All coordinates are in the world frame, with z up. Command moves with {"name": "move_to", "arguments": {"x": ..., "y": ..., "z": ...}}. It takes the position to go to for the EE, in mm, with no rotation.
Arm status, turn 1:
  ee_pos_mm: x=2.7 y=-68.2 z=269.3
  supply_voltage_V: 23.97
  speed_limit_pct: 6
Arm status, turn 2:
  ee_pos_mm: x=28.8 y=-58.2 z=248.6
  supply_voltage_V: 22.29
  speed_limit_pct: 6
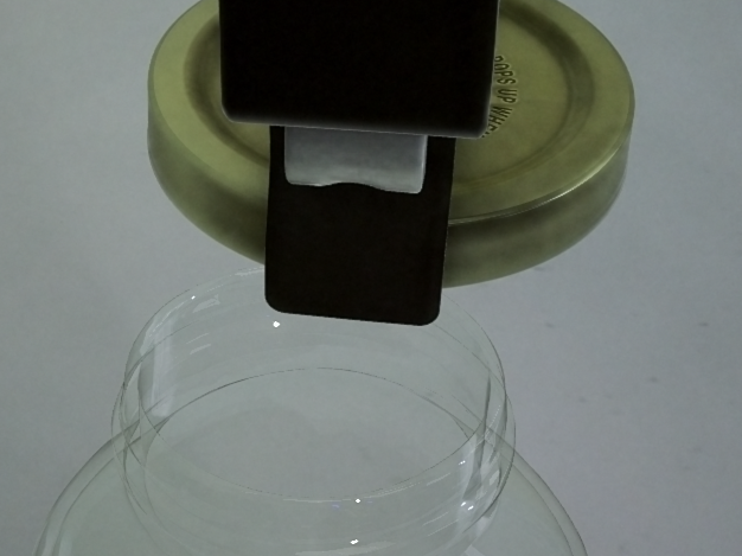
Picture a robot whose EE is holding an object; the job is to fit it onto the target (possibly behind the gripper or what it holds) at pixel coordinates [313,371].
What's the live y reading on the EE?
-58.2 mm

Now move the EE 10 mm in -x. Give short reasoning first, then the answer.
Now at x=28.8 y=-58.2 z=248.6
Move by x=-10.0 y=0.0 z=0.0
x: 28.8 - 10.0 = 18.8
y: -58.2 + 0.0 = -58.2
z: 248.6 + 0.0 = 248.6
So: {"name": "move_to", "arguments": {"x": 18.8, "y": -58.2, "z": 248.6}}

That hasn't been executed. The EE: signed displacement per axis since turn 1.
x=26.1 y=10.0 z=-20.7

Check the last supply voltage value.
22.29 V
